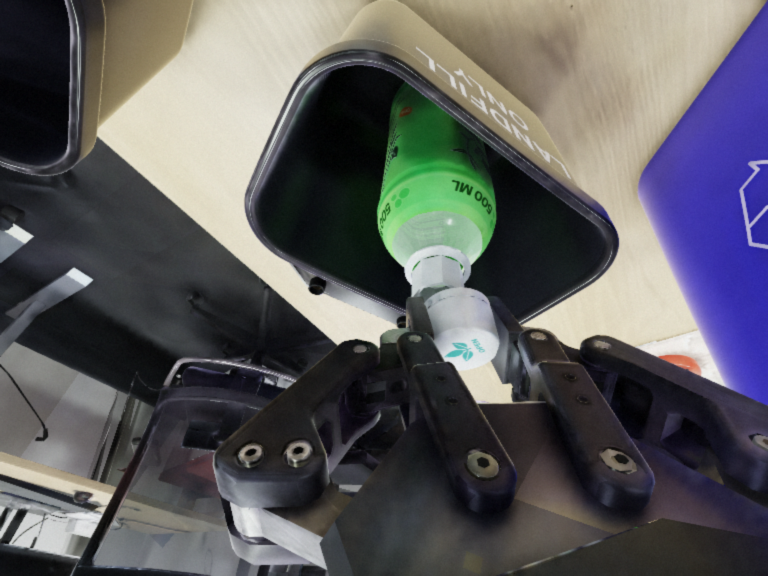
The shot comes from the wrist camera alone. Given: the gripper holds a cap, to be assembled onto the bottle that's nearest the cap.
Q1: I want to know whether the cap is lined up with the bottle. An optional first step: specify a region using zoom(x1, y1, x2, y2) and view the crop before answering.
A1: zoom(370, 230, 530, 390)
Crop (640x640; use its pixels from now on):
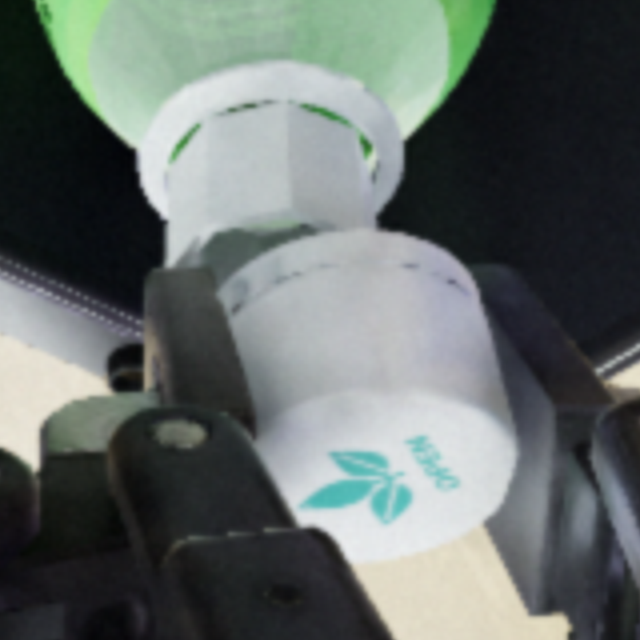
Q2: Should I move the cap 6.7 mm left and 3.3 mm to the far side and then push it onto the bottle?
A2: Not yet. Tilt the cap's tail end 5.3° left, pivoting on its leading end. Then make that move, and slide it straight on.
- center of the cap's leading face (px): (338,324)
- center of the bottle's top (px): (274,282)
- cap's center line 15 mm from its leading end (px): (360,437)
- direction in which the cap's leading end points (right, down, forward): [-0.02, -0.71, 0.70]
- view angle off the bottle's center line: 49.2°
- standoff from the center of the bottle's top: 9.1 mm
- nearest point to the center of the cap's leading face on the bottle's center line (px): (276,345)
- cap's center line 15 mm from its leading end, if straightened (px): (346,440)
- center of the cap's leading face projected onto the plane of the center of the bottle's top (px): (333,260)
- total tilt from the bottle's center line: 5.4°
